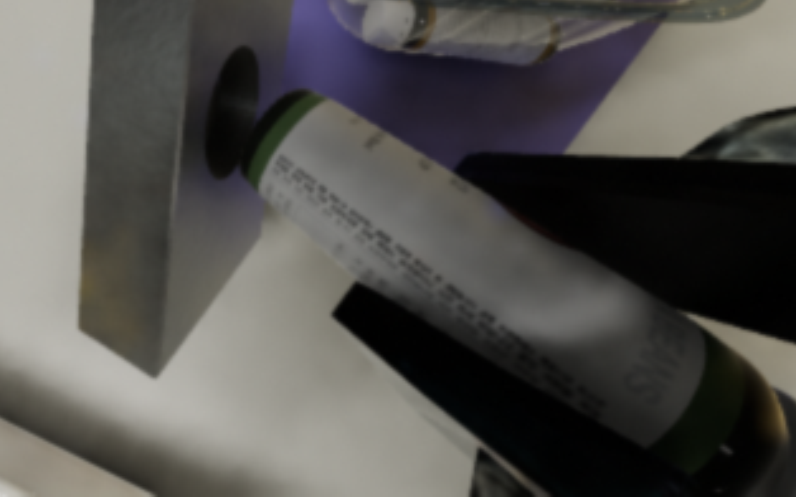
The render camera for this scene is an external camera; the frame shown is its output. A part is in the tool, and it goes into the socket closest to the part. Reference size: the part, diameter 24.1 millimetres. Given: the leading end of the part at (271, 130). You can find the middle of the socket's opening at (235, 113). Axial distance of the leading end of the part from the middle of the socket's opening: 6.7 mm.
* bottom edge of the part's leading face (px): (242, 172)
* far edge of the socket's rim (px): (255, 118)
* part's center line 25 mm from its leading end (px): (383, 212)
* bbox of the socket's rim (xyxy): [204, 45, 259, 179]
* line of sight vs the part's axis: 71°
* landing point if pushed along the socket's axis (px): (242, 123)
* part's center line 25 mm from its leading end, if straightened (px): (406, 160)
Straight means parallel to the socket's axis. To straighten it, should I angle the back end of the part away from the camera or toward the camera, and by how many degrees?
Away from the camera, 7 degrees
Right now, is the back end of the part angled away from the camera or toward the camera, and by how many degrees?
Toward the camera, 7 degrees
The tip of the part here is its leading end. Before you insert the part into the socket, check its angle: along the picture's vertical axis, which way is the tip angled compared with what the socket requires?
Up
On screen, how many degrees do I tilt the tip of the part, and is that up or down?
23°, down
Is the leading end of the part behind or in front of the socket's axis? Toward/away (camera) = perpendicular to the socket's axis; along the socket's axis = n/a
behind
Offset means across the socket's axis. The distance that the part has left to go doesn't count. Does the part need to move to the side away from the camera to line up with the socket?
No
